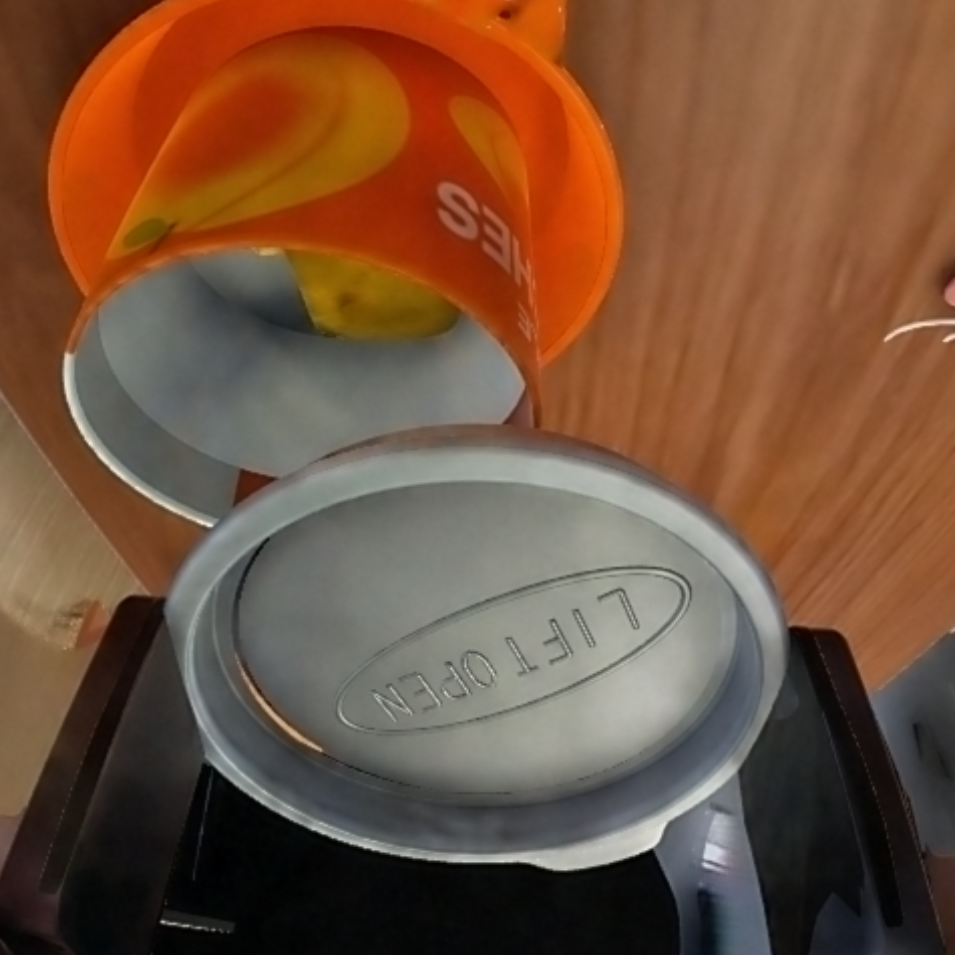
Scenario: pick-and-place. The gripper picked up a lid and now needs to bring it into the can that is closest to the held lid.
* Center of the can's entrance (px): (296, 429)
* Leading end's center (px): (477, 651)
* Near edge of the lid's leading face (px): (534, 421)
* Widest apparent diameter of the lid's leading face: 533 px
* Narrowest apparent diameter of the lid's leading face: 376 px
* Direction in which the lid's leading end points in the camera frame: [0.05, -0.63, 0.78]
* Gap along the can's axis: 30.1 mm
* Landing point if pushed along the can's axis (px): (480, 435)

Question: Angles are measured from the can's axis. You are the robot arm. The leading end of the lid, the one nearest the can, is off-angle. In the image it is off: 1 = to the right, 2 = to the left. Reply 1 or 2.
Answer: 1

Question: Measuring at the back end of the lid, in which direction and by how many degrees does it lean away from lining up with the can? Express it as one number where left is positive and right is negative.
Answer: +3°

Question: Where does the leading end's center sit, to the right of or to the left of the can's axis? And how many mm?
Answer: Right, 24.1 mm

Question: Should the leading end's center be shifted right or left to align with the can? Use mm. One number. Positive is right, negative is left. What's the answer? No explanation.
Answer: -24.1

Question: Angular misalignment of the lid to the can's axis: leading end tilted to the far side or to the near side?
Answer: Far side

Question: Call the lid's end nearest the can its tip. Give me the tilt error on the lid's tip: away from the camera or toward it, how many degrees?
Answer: Away from the camera, 21°
